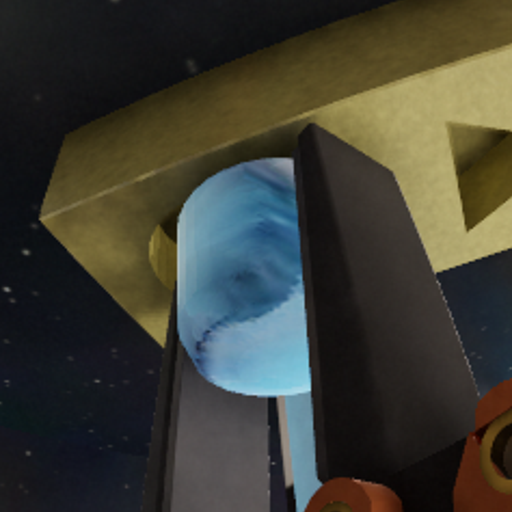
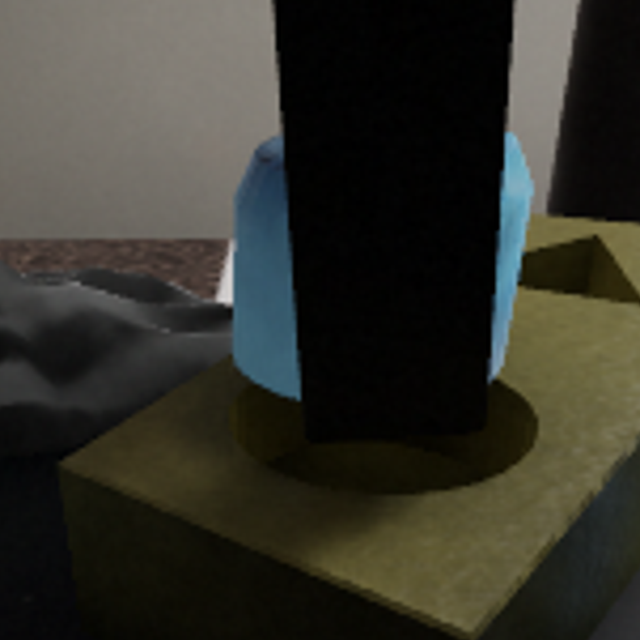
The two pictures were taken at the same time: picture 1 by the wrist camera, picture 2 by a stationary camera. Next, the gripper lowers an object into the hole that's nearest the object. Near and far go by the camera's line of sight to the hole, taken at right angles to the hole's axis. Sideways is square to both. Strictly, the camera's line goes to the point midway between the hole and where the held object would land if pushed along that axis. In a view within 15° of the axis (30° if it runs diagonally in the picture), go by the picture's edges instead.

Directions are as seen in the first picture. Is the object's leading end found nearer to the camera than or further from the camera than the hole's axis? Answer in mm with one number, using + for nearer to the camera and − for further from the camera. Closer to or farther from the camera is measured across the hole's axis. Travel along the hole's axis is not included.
11.5
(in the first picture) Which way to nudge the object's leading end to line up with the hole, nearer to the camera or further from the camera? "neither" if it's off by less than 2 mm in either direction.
further
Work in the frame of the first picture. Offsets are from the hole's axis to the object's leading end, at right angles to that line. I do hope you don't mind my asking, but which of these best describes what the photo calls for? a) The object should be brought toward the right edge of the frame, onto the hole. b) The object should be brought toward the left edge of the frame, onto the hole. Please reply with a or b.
b
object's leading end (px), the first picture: x=269, y=230
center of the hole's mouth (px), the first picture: x=237, y=255
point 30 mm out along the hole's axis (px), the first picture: x=244, y=368
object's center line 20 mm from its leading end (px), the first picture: x=280, y=306
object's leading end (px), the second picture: x=361, y=347
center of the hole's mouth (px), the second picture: x=374, y=414
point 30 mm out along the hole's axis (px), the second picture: x=388, y=205
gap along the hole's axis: 4.0 mm
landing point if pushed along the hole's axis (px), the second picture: x=360, y=371
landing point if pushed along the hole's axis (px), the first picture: x=268, y=217
